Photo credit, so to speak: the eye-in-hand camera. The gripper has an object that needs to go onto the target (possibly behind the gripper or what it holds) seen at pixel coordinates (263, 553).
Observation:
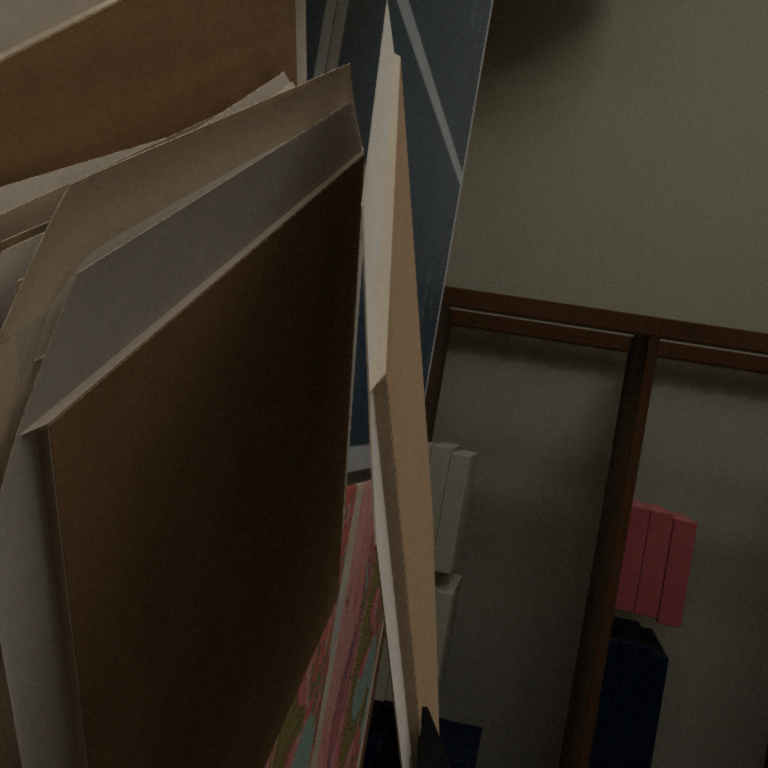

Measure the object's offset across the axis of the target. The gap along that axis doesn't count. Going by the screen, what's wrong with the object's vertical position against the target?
It's high
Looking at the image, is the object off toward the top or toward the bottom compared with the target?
It's off toward the top of the image.
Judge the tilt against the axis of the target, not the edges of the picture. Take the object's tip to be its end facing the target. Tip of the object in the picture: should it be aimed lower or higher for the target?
higher
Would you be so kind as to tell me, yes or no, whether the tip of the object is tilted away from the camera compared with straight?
No
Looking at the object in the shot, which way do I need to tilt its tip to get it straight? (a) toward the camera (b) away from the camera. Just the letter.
b
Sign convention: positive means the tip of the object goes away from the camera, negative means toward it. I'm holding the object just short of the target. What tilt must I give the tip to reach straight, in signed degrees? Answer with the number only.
4
